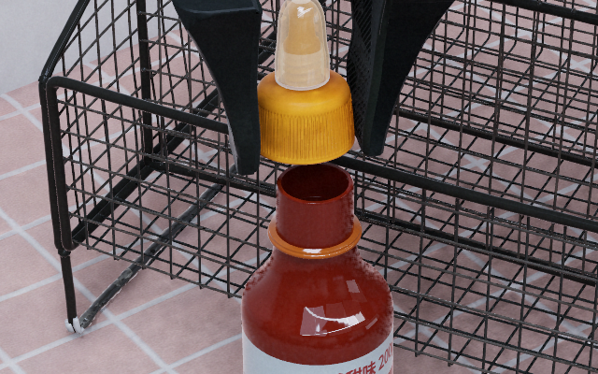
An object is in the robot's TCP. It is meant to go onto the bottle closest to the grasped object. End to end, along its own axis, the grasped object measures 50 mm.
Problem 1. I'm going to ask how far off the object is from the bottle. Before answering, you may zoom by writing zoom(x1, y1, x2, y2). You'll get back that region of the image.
zoom(150, 0, 490, 340)
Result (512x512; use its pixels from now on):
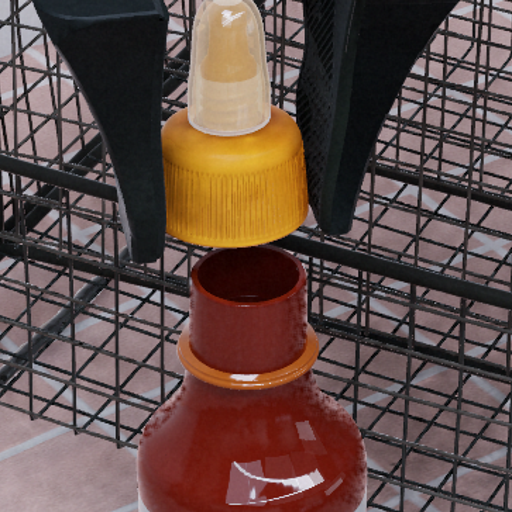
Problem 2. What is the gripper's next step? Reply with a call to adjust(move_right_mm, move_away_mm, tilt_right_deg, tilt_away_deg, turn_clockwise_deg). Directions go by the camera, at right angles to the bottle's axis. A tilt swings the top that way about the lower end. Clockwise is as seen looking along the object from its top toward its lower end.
adjust(3.6, -4.7, 1, -5, 0)
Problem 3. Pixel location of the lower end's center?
(230, 212)
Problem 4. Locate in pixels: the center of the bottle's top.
(248, 274)
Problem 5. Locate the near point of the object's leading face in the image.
(230, 249)
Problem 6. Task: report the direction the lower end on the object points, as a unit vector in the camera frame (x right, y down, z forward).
[0.03, 0.88, 0.48]
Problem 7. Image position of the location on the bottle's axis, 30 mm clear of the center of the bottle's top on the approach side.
(247, 151)
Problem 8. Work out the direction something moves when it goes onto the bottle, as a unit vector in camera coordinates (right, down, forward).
[0.01, 0.83, 0.55]
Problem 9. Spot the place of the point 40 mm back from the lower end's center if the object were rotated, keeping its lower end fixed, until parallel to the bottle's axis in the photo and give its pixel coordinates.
(228, 45)
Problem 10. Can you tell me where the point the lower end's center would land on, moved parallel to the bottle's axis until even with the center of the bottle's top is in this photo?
(231, 262)
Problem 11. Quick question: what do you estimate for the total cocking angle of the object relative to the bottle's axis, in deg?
5.0°
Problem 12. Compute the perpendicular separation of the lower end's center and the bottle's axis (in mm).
5.9 mm
